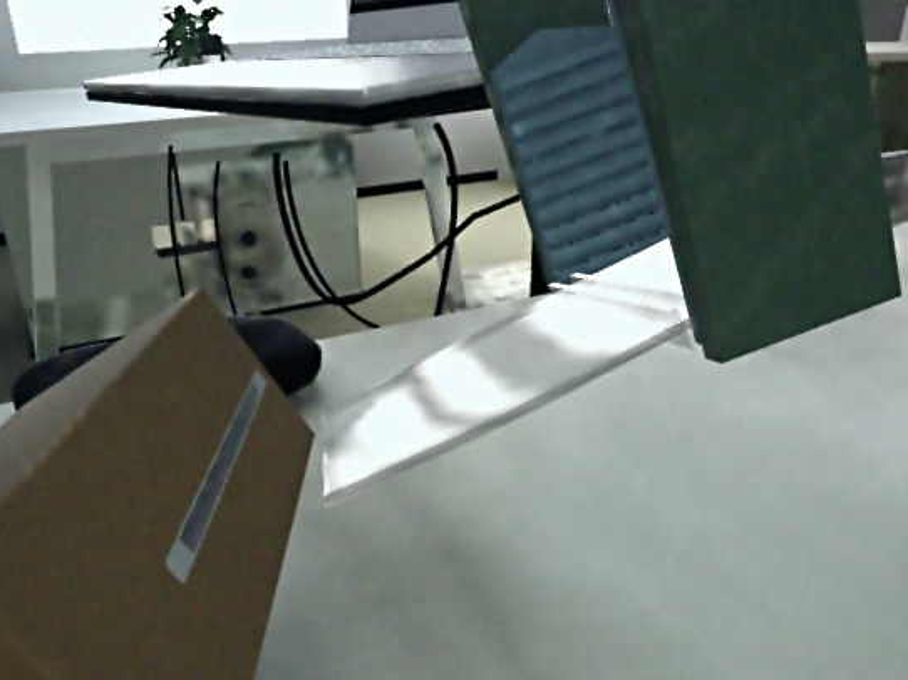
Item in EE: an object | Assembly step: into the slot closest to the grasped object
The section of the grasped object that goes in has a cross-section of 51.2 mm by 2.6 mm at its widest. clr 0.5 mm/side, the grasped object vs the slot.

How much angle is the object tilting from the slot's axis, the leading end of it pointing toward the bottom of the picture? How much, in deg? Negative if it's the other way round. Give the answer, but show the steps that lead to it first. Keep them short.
Leading end at (320, 452)
50 mm back along its center line: (598, 314)
If it were straight, that would be at (602, 291)
The difference has a component of 21.7 px toward the bottom of the picture
At about 6.55 px/mm, that's 21.7 / 6.55 = 3.3 mm
Its back end leans asin(3.3 / 50) = 4° that way, so its leading end points toward the top of the picture
So: -4
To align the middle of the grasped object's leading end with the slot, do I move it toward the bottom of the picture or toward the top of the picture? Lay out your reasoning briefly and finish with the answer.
Leading end at (320, 452), slot at (228, 452)
Gap along the axis ≈ 13.3 mm
Pushed straight in, it lands at (255, 489)
Its miss has a component of 45.7 px toward the bottom of the picture
Scale that way ≈ 6.03 px/mm
Offset = 45.7 / 6.03 = 7.6 mm
So: up
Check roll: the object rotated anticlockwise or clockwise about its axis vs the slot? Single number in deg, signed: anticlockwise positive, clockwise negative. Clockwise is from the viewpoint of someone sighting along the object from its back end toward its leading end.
-8
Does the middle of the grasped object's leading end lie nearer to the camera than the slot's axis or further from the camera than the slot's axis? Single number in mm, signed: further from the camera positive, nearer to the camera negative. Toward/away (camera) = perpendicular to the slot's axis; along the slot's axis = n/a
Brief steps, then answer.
Leading end at (320, 452), slot at (228, 452)
Gap along the axis ≈ 13.3 mm
Pushed straight in, it lands at (255, 489)
Its miss has a component of 4.0 px further from the camera
Scale that way ≈ 2.74 px/mm
Offset = 4.0 / 2.74 = 1.5 mm
So: 1.5
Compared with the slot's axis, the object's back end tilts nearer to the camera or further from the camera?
further
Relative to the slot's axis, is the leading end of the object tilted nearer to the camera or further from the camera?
nearer
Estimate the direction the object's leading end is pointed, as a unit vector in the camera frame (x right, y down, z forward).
[-0.90, 0.45, 0.02]
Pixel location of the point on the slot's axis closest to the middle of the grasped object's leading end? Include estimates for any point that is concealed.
(293, 413)
